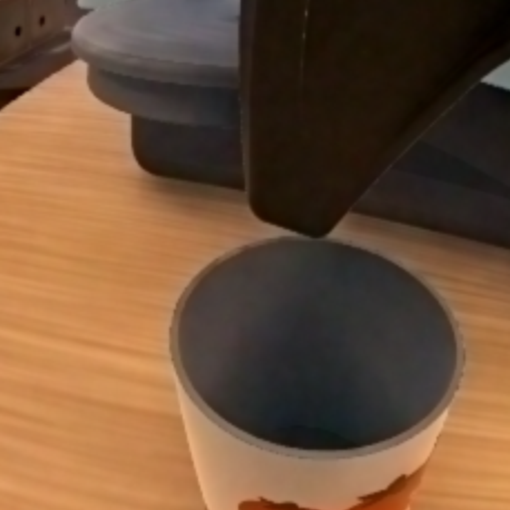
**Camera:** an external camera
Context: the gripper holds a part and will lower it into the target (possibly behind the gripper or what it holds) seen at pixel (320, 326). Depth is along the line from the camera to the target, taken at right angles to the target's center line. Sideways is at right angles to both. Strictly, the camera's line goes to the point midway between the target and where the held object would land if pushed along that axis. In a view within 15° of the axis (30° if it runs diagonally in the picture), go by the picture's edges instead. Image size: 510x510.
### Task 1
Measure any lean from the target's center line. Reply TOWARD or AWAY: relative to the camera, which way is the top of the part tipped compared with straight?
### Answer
AWAY
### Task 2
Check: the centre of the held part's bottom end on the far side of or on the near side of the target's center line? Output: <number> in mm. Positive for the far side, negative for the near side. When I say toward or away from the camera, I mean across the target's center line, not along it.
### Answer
18.1
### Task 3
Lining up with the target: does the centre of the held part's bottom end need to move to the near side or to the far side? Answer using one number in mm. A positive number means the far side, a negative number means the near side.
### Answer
-18.1
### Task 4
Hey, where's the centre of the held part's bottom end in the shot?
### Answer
(235, 71)
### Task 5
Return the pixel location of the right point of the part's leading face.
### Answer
(377, 91)
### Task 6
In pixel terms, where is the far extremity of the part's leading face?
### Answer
(254, 37)
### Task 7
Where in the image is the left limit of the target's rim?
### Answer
(177, 323)
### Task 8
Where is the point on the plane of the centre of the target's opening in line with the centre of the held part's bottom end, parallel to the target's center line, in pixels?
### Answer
(219, 244)
